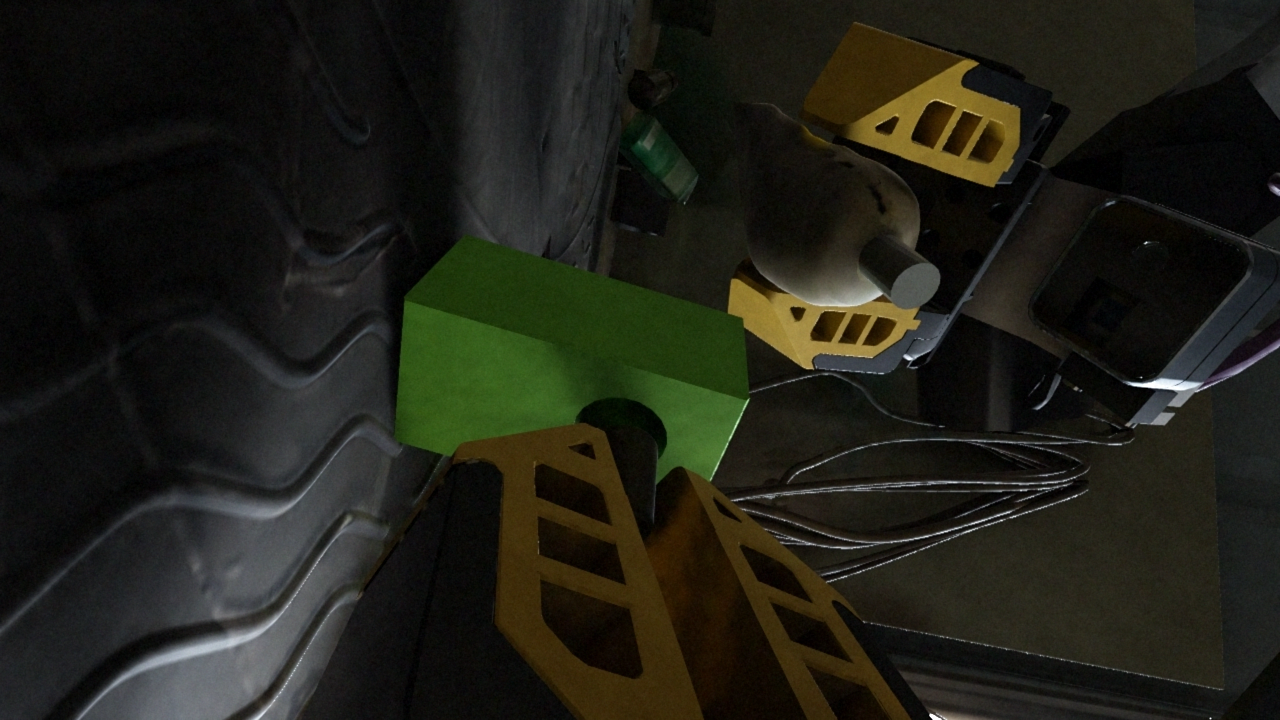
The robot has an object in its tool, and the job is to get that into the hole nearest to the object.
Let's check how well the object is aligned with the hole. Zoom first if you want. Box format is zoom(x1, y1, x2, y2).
zoom(510, 350, 720, 560)
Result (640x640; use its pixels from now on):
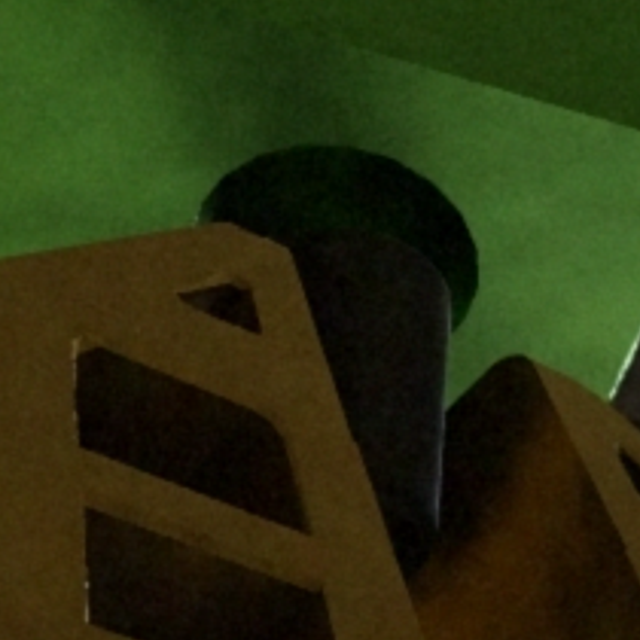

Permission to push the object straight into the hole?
No. Tilt the object's tail end 6 deg left and 8 deg toward the camera, pivoting on its leading end. Then push it straight in.
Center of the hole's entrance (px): (333, 263)
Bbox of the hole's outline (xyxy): [189, 144, 478, 373]
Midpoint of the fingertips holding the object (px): (355, 335)
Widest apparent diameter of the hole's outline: 293 px
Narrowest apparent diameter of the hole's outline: 226 px
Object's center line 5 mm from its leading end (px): (337, 360)
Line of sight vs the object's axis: 49 deg
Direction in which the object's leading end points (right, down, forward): [0.03, -0.65, 0.76]
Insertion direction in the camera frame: [0.10, -0.52, 0.85]
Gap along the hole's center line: 4 mm
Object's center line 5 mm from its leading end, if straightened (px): (330, 351)
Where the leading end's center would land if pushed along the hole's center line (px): (349, 258)
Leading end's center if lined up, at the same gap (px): (325, 303)
